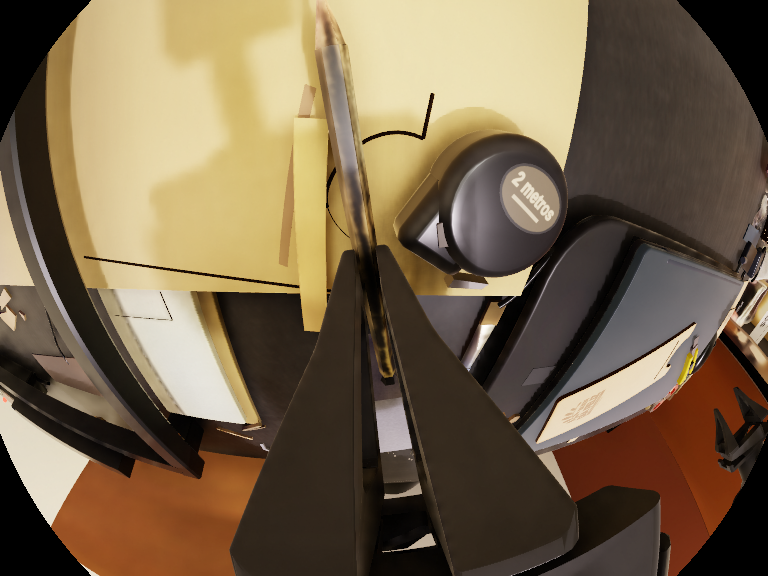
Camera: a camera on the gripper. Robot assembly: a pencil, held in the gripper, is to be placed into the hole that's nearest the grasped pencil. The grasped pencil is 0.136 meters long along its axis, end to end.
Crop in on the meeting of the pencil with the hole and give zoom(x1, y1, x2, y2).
zoom(340, 310, 440, 410)
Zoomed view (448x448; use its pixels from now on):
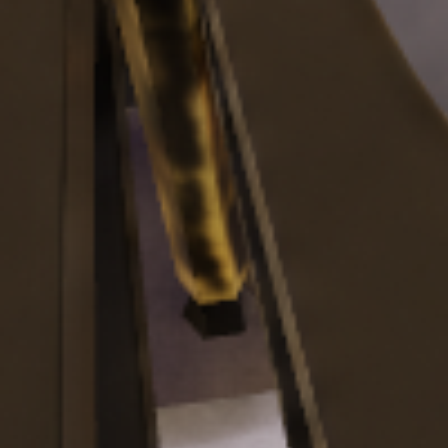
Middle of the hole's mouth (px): [220, 308]
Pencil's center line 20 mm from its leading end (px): [192, 161]
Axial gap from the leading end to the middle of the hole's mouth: 3.6 mm
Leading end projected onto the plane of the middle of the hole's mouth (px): [217, 296]
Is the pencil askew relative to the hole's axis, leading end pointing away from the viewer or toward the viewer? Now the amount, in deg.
6.9° away
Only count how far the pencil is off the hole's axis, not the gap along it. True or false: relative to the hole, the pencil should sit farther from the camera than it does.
False
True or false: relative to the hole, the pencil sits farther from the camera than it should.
True
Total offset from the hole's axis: 1.6 mm
